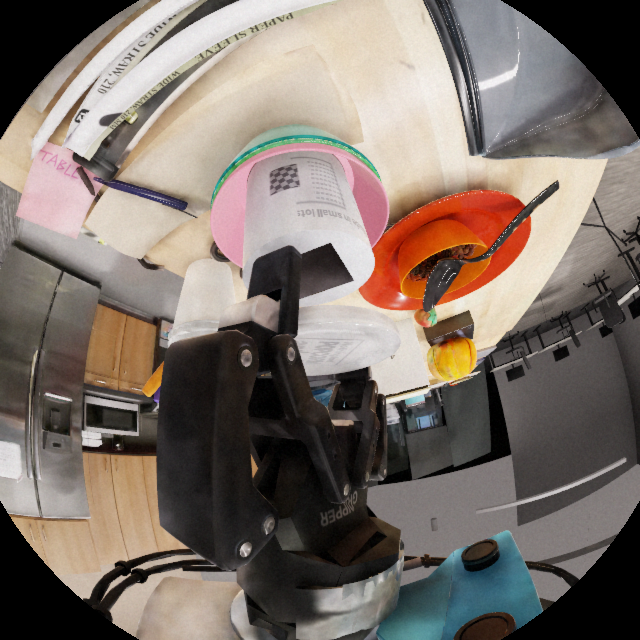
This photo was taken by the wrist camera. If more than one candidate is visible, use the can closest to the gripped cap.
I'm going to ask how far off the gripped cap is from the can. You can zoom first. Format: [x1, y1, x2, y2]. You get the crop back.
[170, 120, 460, 410]
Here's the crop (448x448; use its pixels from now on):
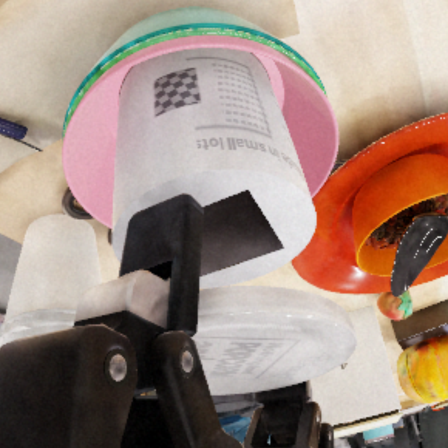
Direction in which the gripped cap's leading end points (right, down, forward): [-0.07, -0.90, 0.43]
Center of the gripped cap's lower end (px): [230, 344]
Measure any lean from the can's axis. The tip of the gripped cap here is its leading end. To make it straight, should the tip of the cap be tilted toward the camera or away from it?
The tip should be tilted 2° toward the camera.
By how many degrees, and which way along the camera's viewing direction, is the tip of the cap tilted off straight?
2° away from the camera
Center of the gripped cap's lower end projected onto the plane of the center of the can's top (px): [214, 244]
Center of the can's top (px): [215, 242]
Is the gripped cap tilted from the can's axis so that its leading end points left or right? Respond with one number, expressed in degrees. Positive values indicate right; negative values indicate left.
5
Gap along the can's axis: 38.5 mm
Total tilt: 5°
